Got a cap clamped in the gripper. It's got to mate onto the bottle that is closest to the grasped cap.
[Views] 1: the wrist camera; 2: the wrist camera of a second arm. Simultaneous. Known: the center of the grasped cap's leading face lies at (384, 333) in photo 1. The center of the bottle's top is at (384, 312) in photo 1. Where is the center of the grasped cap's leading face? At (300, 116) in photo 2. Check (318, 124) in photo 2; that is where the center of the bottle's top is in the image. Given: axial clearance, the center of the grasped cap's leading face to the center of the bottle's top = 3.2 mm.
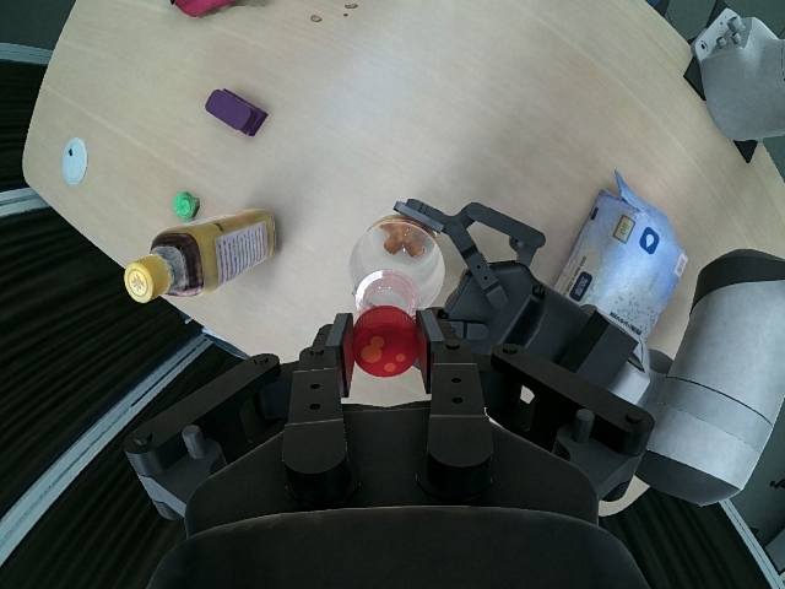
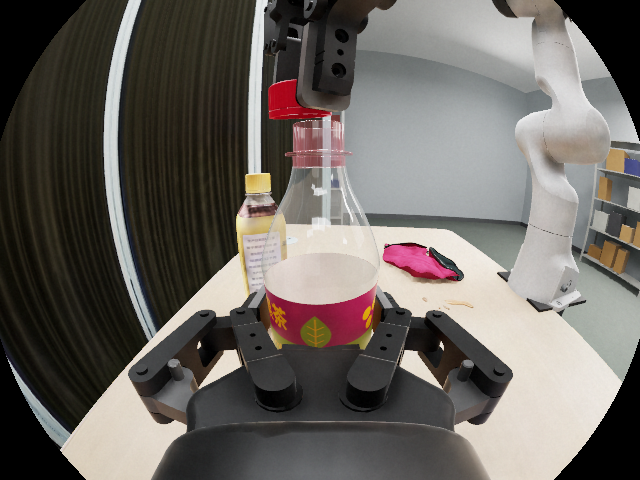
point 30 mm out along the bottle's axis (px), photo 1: (378, 341)
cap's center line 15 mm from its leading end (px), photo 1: (385, 351)
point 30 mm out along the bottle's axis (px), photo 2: (318, 69)
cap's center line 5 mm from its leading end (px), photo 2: (300, 106)
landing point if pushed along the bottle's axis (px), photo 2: (300, 122)
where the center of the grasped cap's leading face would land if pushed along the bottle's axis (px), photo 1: (385, 330)
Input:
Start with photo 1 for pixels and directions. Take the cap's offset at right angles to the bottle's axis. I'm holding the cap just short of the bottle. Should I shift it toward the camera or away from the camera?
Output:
I should shift it toward the camera.
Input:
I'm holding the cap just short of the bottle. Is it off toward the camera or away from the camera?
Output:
It's off away from the camera.
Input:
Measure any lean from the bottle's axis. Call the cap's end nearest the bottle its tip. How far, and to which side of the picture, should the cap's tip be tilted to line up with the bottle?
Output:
7° to the right
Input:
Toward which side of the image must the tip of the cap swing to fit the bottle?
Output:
Right
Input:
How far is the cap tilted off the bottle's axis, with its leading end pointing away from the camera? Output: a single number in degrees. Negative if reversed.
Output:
-3
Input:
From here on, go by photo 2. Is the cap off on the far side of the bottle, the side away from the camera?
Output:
No
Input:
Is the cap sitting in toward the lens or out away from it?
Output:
in
